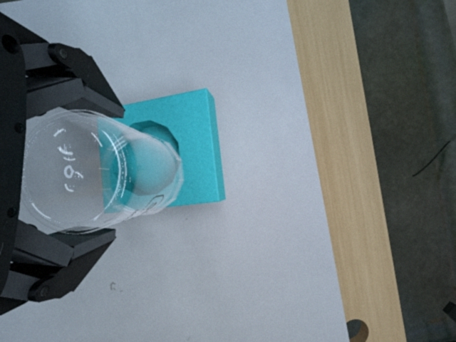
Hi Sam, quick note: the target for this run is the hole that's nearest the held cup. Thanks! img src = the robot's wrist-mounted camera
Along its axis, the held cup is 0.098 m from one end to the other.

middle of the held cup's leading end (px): (145, 174)
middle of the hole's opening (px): (144, 158)
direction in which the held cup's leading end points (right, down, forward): [0.07, 0.04, 1.00]
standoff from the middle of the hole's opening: 6 mm
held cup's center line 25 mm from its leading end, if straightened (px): (129, 173)
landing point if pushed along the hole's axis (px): (149, 174)
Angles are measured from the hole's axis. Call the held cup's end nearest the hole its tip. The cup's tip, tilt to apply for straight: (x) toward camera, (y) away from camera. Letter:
x
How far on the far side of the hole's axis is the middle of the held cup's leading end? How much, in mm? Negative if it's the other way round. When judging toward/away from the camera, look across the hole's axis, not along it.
-7
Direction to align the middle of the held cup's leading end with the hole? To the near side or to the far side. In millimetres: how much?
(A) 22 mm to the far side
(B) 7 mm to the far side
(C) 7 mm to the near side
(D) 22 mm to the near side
B
